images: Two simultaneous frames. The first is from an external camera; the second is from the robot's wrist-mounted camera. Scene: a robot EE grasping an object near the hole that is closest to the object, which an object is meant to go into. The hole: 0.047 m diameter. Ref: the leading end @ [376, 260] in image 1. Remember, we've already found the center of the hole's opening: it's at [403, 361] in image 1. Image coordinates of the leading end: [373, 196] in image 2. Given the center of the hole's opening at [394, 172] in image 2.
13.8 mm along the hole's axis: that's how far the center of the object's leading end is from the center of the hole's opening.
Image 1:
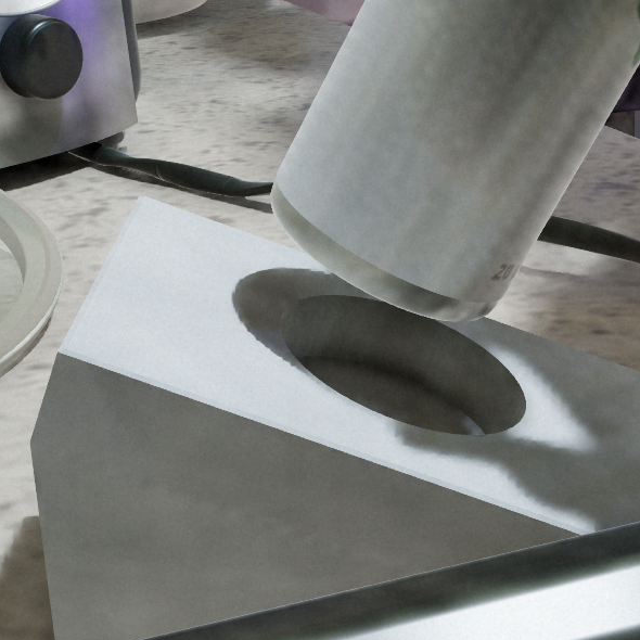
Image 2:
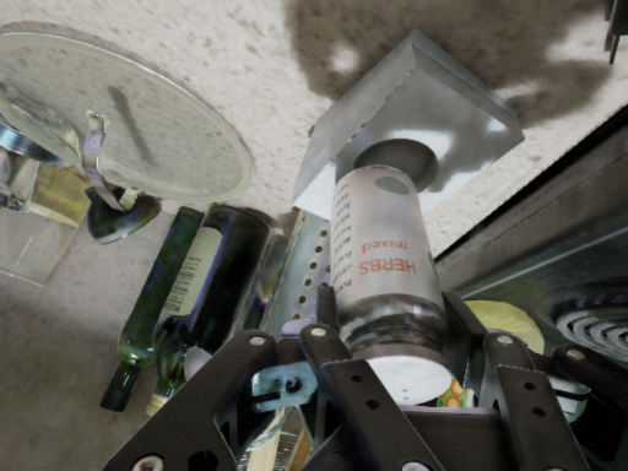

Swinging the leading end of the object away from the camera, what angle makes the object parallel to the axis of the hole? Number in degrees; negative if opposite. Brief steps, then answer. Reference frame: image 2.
If it were straight, the object would be seen about 48° from end-on
It's seen about 40° from end-on
Its rear end leans 48 - 40 = 8° toward the camera, so its leading end points away from the camera
=> -8

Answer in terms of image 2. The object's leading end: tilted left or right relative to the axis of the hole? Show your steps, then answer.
Leading end at [373, 196]
50 mm back along its center line: [381, 266]
If it were straight, that would be at [378, 276]
The difference has a component of 4.2 px right
At about 2.19 px/mm, that's 4.2 / 2.19 = 1.9 mm
Its rear end leans asin(1.9 / 50) = 2° that way, so its leading end points left
=> Left

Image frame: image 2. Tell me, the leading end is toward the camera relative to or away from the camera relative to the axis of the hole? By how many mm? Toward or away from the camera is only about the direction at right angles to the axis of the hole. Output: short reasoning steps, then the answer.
Image 2: leading end at [373, 196], hole at [394, 172]
Image 1: leading end at [376, 260], hole at [403, 361]
Let g be the gap along the axis, d the offset away from image 2's camera, and s the offset to the right in image 2
s ≈ -12.5 mm
In image 2 it looks 11.6 mm out along the axis: 0.7 g + 0.71 d + 0.03 s = 11.6
In image 1 it looks 15.0 mm out along the axis: 0.91 g - 0.31 d - 0.27 s = 15.0
Solving: g = 13.9 mm, d = 3.2 mm
=> 3.2 mm away
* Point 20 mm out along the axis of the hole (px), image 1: [443, 265]
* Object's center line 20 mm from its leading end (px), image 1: [428, 164]
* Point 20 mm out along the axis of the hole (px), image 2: [397, 199]
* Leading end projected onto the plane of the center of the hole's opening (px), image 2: [372, 178]
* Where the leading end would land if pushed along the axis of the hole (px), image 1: [350, 325]
